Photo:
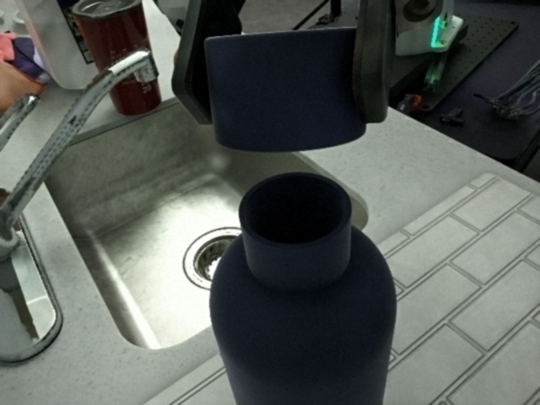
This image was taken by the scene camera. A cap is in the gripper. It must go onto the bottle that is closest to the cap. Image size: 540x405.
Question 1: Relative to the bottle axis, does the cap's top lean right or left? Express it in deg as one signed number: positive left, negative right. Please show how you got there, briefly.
Bottom at (289, 135)
20 mm back along its center line: (285, 62)
If it were straight, that would be at (284, 69)
The difference has a component of 1.9 px right
At about 3.83 px/mm, that's 1.9 / 3.83 = 0.5 mm
Its top leans asin(0.5 / 20) = 1° that way, so its bottom points left
=> -1
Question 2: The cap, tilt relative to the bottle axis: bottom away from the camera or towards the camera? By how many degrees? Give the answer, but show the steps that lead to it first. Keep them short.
If it were straight, the cap would be seen about 57° from end-on
It's seen about 79° from end-on
Its top leans 79 - 57 = 22° away from the camera, so its bottom points towards the camera
=> 22 deg towards
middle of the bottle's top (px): (294, 207)
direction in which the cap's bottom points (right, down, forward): [0.07, 0.94, 0.33]
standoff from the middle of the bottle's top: 27.3 mm
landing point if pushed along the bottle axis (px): (295, 206)
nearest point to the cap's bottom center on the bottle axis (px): (288, 136)
